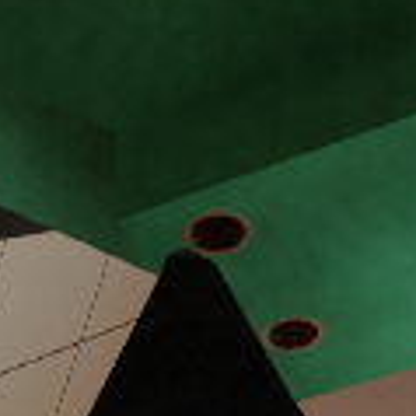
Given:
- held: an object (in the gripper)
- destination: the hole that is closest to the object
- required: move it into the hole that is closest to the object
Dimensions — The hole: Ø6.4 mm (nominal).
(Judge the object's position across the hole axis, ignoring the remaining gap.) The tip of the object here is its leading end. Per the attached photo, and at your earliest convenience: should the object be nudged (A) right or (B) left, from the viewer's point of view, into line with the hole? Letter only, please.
A
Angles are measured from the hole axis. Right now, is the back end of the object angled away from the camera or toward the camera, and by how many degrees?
Toward the camera, 19 degrees
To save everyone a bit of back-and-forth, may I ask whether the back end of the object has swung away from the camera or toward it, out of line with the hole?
Toward
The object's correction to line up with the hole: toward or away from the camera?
Toward
